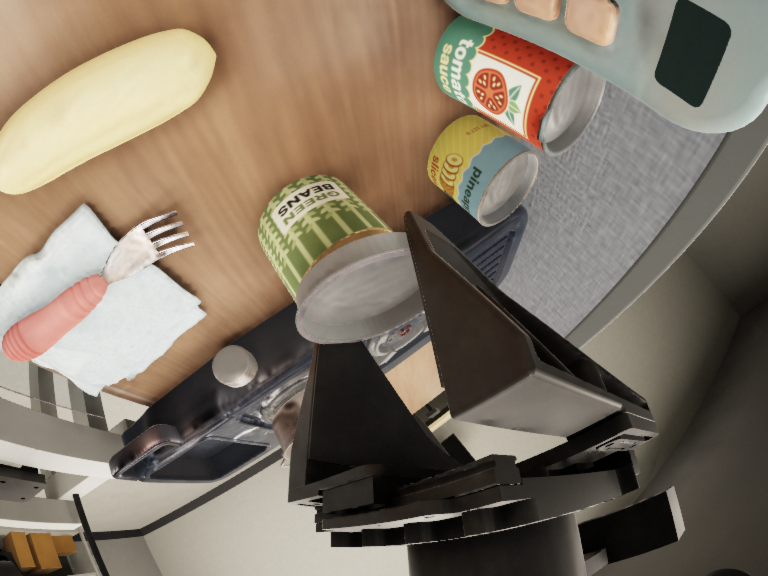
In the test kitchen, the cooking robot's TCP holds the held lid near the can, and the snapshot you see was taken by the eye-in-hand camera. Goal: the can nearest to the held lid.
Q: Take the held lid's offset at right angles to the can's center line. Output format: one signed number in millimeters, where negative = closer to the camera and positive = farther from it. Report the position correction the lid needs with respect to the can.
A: 31.7
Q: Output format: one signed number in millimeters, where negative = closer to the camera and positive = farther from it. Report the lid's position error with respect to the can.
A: -31.7
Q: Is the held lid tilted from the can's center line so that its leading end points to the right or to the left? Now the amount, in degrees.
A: 14° right
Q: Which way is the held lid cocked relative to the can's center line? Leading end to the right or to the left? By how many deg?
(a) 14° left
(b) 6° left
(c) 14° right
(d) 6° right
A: c
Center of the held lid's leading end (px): [367, 282]
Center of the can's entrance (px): [351, 276]
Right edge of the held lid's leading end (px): [433, 249]
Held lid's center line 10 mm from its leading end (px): [376, 303]
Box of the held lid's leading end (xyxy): [295, 231, 433, 320]
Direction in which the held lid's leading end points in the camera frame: [-0.36, -0.81, 0.46]
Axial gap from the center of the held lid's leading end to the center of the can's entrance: 26.1 mm
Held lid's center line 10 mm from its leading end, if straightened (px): [381, 300]
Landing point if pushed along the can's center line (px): [334, 242]
